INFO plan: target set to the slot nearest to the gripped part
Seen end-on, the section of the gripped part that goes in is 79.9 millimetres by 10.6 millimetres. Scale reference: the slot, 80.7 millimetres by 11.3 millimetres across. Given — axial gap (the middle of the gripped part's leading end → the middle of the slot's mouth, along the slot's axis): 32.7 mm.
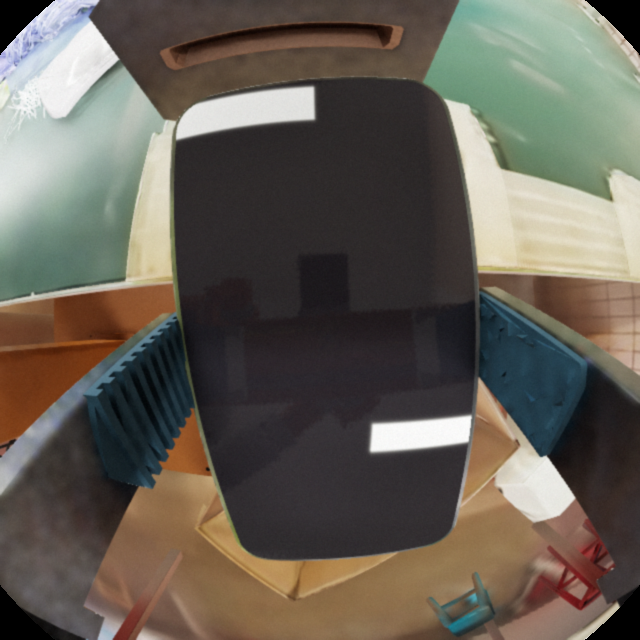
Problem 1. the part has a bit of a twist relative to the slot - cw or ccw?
ccw
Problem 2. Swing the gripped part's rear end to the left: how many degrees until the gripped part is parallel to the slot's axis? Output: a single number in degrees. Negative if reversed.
1
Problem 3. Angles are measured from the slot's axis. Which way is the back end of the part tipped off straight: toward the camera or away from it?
The back end is tipped away from the camera.
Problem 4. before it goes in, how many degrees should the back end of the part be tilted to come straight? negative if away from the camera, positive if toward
+7°
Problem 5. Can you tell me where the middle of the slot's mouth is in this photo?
(279, 36)
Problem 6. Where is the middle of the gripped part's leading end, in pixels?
(307, 86)
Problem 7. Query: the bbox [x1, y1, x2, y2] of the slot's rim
[168, 26, 393, 68]
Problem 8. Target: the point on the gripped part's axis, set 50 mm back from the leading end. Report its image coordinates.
(323, 245)
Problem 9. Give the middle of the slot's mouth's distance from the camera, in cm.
12.0 cm
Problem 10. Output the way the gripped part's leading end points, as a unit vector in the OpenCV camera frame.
[-0.09, -0.99, -0.12]
